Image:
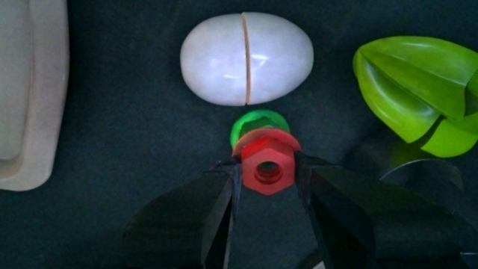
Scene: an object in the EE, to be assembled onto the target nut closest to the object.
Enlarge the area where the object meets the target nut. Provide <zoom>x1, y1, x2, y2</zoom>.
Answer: <zoom>220, 110, 340, 230</zoom>
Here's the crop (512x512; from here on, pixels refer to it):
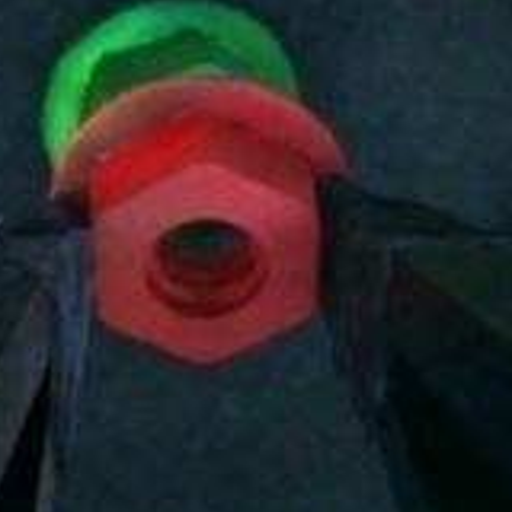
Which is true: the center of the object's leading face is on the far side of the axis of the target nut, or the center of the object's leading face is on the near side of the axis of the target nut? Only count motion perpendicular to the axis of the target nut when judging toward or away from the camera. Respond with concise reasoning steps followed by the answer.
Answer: Leading end at (199, 201), target nut at (184, 162)
Gap along the axis ≈ 12.0 mm
Pushed straight on, it lands at (182, 149)
Its miss has a component of 12.6 px to the near side
Scale that way ≈ 6.89 px/mm
Offset = 12.6 / 6.89 = 1.8 mm
Final answer: near side
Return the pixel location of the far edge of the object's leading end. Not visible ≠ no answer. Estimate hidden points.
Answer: (235, 314)
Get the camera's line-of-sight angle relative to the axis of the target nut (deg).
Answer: 32°
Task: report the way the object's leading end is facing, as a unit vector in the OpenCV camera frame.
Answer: [0.02, -0.50, 0.87]
